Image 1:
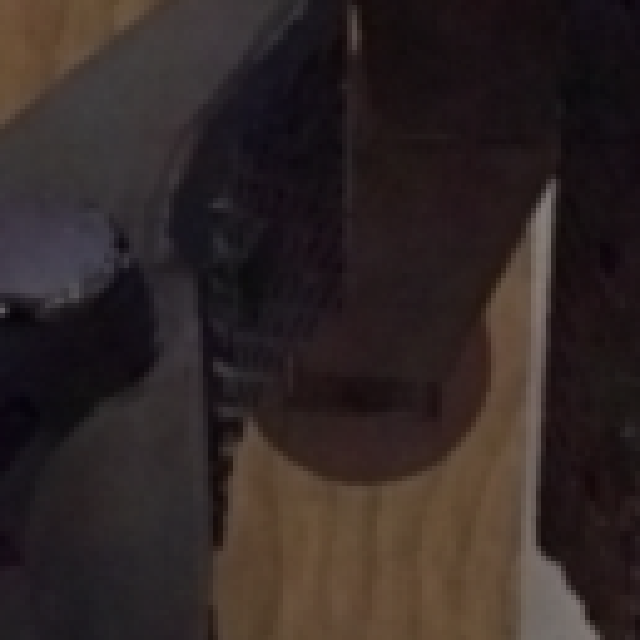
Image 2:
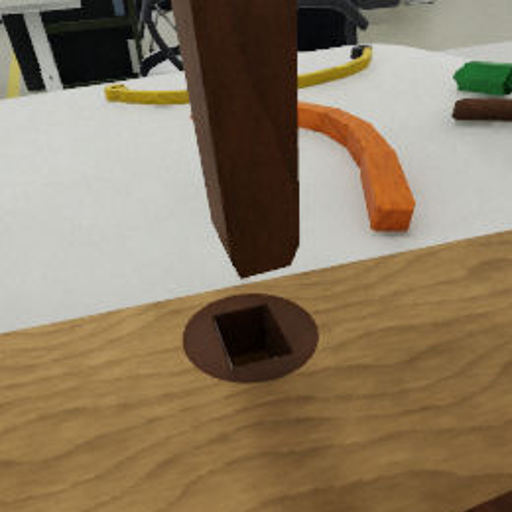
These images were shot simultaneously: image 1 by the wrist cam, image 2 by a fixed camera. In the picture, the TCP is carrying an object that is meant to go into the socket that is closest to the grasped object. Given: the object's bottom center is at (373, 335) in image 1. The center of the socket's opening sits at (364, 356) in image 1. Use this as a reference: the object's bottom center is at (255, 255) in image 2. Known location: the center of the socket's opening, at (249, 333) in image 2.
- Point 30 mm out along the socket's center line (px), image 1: (387, 290)
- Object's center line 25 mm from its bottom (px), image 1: (402, 254)
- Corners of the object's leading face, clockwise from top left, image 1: (309, 284), (442, 296), (437, 386), (303, 375)
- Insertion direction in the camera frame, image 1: [-0.07, 0.28, 0.96]
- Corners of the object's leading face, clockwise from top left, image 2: (220, 244), (269, 231), (294, 267), (238, 282)
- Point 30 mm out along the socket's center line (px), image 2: (243, 177)
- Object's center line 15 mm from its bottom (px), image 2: (245, 160)
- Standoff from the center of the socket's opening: 17 mm
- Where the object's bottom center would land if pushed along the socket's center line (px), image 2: (257, 332)
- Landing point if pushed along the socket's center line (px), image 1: (361, 370)
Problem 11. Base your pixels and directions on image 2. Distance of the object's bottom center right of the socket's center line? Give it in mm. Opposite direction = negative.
2
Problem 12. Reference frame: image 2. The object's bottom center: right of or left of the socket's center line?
Right
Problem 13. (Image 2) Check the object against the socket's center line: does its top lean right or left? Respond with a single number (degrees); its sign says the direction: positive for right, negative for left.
-4
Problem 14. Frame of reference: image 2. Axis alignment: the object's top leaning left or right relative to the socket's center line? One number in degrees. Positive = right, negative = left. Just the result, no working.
-4
